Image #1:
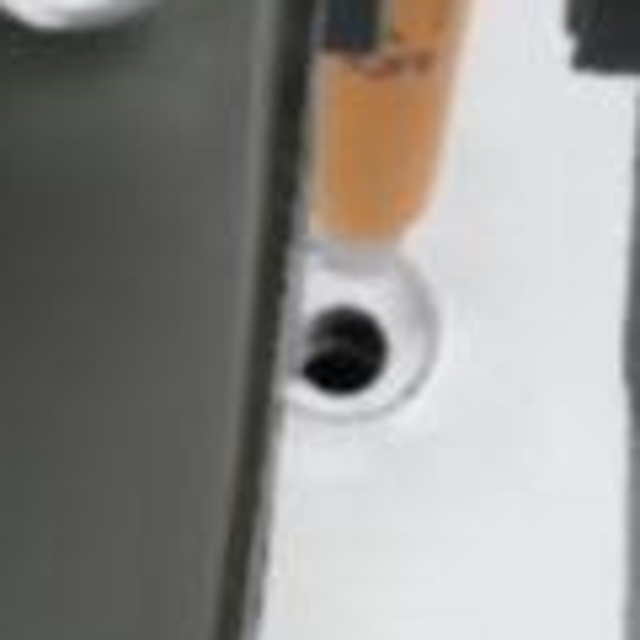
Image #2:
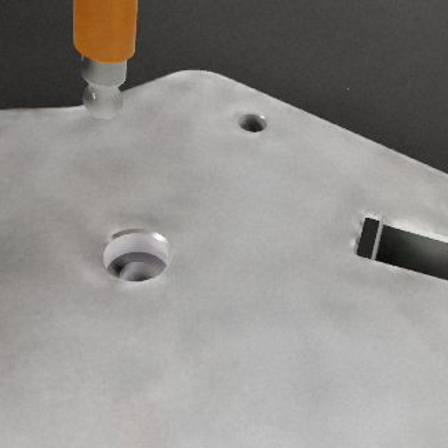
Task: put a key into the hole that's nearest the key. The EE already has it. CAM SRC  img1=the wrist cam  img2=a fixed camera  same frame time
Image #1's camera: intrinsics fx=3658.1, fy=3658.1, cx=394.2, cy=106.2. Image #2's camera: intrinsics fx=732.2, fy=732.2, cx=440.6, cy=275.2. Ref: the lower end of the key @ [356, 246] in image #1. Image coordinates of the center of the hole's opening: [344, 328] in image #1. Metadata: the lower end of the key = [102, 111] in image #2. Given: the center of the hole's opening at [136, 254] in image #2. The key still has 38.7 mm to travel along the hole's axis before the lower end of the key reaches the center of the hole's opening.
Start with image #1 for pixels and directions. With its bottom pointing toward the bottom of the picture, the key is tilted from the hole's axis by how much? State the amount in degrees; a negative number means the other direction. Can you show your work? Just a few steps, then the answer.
Bottom at [356, 246]
30 mm back along its center line: [385, 41]
If it were straight, that would be at [372, 91]
The difference has a component of 51.2 px toward the top of the picture
At about 19.15 px/mm, that's 51.2 / 19.15 = 2.7 mm
Its top leans asin(2.7 / 30) = 5° that way, so its bottom points toward the bottom of the picture
Final answer: 5
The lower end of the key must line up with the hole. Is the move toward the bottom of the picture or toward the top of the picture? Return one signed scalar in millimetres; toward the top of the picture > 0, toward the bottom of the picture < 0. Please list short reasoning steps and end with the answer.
Bottom at [356, 246], hole at [344, 328]
Gap along the axis ≈ 38.7 mm
Pushed straight in, it lands at [340, 393]
Its miss has a component of 65.4 px toward the bottom of the picture
Scale that way ≈ 14.41 px/mm
Offset = 65.4 / 14.41 = 4.5 mm
Final answer: 4.5
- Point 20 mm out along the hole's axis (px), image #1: [351, 253]
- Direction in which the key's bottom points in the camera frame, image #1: [-0.06, 0.38, 0.92]
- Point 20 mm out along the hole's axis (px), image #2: [132, 183]
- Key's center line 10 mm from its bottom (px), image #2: [104, 55]
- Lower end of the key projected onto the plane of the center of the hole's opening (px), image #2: [116, 266]
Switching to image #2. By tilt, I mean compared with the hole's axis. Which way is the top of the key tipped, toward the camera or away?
away
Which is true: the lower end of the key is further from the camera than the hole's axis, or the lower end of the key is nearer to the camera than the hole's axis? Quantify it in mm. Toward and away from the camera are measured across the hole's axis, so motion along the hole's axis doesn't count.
Nearer, 2.6 mm
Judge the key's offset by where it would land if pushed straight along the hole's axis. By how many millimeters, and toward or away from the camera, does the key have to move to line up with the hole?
2.6 mm away from the camera.
